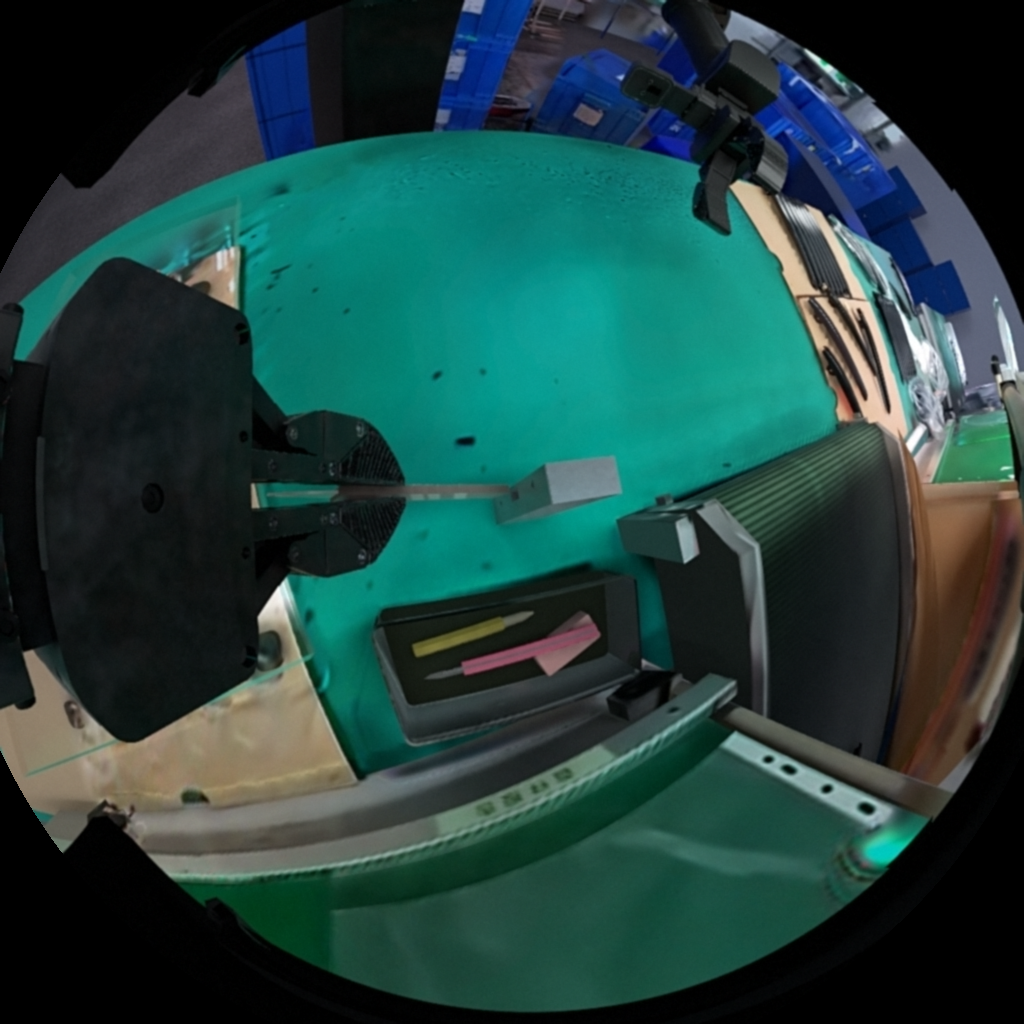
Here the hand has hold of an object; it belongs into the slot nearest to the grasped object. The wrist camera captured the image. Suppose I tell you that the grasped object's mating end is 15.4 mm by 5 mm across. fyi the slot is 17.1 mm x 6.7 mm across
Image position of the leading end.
(502, 491)

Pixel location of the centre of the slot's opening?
(514, 495)

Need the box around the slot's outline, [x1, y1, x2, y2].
[510, 487, 519, 502]

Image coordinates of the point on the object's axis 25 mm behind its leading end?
(472, 491)

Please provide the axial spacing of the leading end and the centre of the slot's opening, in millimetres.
5

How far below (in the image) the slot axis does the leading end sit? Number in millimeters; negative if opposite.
-4

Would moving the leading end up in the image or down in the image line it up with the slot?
Down

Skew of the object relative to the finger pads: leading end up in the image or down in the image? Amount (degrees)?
0°

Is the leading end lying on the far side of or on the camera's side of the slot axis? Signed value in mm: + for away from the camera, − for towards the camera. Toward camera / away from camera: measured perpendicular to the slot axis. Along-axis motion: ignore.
7

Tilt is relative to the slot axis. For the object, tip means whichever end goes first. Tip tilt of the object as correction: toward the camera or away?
As correction, the tip should be tilted 28° toward the camera.

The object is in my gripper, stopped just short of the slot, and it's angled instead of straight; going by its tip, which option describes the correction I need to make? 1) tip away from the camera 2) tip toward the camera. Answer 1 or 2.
2

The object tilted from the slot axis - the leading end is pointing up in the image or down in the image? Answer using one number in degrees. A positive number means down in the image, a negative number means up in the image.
5
